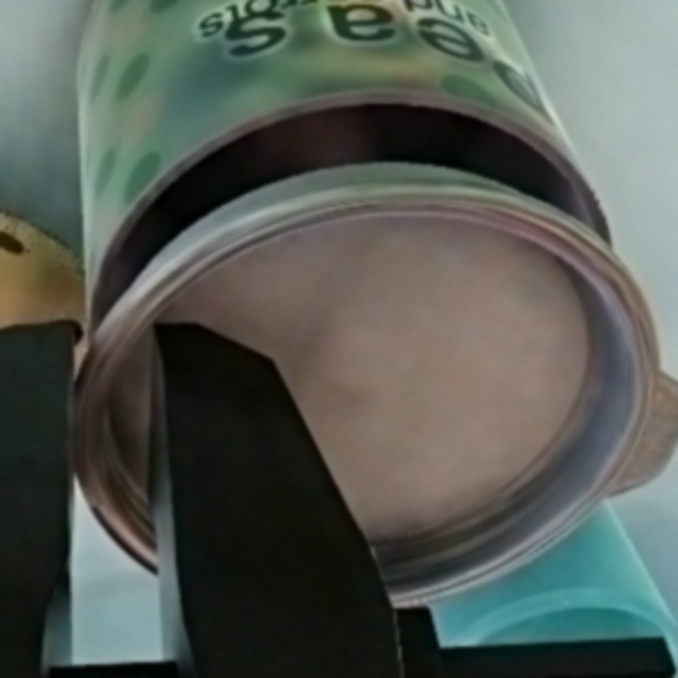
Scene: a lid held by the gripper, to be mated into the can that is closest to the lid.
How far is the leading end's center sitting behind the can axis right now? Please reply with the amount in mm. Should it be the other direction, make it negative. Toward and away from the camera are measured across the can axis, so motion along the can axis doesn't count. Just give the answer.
0
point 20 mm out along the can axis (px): (383, 436)
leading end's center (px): (356, 374)
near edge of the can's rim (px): (304, 112)

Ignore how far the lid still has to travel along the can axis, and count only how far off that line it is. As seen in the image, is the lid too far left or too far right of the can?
Too far left

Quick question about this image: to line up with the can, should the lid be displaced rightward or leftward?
It should be displaced rightward.
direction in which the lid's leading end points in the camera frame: [-0.12, -0.65, 0.75]
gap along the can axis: 10 mm
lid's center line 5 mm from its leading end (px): (364, 405)
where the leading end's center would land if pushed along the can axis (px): (343, 319)
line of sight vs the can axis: 41 degrees

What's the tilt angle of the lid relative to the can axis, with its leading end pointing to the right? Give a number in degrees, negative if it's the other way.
0
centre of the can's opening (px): (354, 318)
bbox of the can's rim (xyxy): [103, 104, 601, 492]
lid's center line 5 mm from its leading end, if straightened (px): (364, 404)
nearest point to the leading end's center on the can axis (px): (368, 373)
